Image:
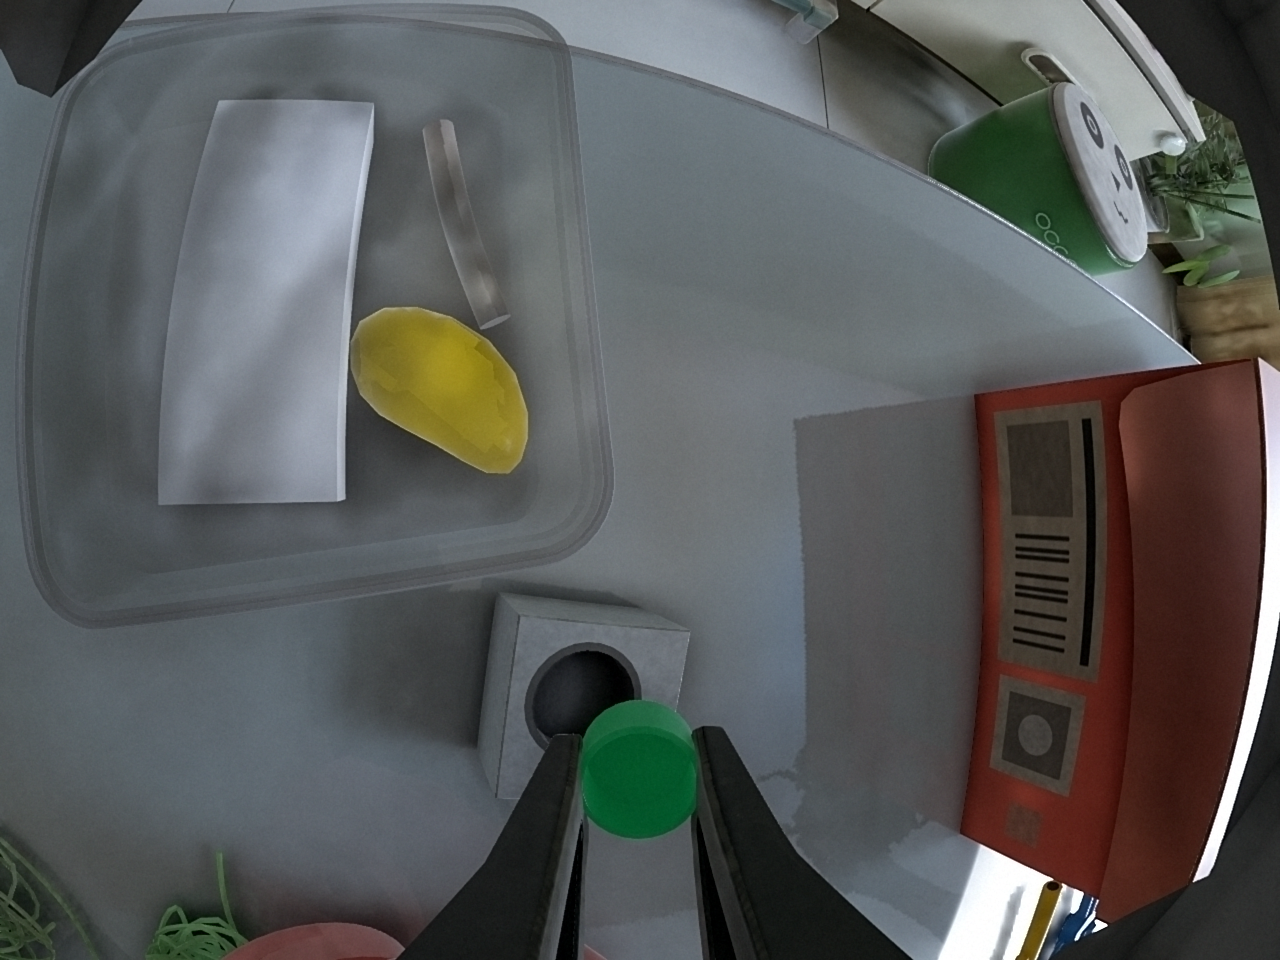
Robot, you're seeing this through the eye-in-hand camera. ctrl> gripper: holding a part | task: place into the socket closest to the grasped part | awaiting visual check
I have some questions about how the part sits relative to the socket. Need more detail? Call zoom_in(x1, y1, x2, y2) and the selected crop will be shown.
zoom_in(460, 560, 740, 840)
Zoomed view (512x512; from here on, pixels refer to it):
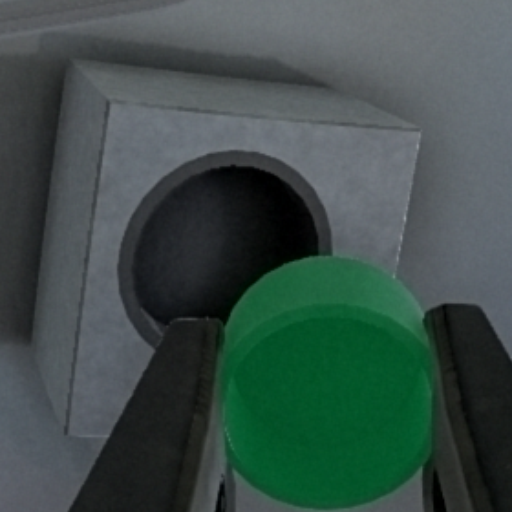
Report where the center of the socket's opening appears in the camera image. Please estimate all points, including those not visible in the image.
(228, 263)
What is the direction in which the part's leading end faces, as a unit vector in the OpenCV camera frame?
[-0.02, 0.00, 1.00]
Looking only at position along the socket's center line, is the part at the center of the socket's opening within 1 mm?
No
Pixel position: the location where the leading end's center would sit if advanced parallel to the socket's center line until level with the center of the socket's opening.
(248, 275)
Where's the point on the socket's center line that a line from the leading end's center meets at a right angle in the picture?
(302, 342)
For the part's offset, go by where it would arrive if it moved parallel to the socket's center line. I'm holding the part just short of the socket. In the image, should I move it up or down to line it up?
up
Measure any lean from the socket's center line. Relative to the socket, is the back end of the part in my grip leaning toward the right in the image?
No
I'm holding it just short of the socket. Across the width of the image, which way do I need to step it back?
To the left.
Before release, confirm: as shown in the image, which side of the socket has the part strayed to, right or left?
Right
